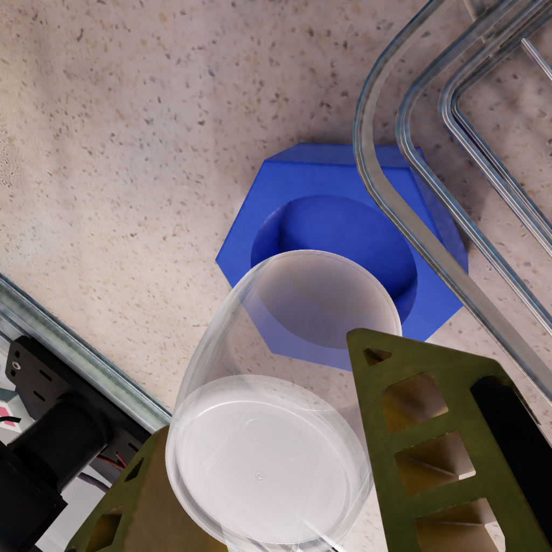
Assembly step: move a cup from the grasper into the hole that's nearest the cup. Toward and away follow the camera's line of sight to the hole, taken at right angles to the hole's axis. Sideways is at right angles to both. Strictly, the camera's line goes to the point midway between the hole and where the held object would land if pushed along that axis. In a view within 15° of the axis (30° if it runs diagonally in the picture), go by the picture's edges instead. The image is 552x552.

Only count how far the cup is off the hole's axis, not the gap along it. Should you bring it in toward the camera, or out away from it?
In toward the camera

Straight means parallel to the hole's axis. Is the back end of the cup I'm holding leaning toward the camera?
Yes.

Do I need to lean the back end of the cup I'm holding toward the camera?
No.

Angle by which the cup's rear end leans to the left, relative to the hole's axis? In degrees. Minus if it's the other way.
-4
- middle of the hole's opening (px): (327, 278)
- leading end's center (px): (309, 336)
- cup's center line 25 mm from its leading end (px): (299, 364)
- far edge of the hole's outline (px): (295, 335)
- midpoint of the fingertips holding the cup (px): (260, 386)
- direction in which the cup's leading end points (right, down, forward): [0.23, -0.27, 0.94]
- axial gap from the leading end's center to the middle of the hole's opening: 23.9 mm
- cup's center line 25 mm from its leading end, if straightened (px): (288, 374)
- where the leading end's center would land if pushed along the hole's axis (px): (325, 307)
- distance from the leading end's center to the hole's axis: 15.5 mm
